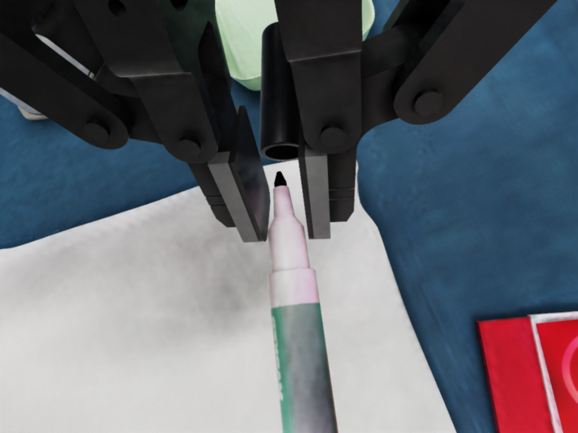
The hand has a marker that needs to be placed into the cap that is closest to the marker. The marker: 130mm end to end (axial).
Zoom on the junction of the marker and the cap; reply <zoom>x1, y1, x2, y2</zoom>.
<zoom>210, 110, 350, 250</zoom>
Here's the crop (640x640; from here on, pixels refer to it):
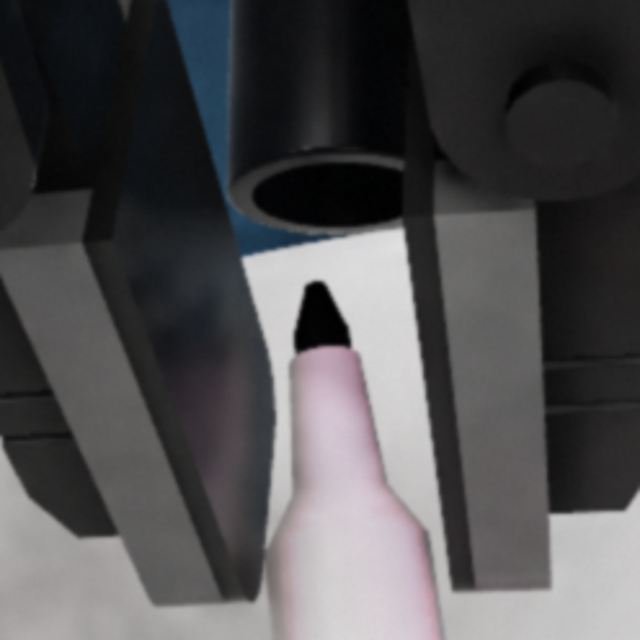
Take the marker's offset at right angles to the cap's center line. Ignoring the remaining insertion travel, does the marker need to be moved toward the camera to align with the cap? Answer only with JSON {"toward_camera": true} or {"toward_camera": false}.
{"toward_camera": true}
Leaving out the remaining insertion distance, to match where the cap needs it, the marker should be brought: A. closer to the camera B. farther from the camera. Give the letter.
A
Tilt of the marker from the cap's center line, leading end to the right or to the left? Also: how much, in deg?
Left, 6°
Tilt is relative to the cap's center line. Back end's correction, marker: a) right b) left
b
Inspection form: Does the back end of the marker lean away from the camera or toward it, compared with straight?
The back end leans 7° toward the camera.
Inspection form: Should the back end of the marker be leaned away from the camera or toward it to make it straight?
The back end should be leaned 7° away from the camera.
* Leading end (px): [315, 285]
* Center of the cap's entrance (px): [340, 196]
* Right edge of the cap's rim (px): [428, 195]
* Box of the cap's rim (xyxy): [252, 162, 427, 227]
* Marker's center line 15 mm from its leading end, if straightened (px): [318, 486]
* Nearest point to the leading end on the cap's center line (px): [341, 257]
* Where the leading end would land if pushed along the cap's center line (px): [314, 227]
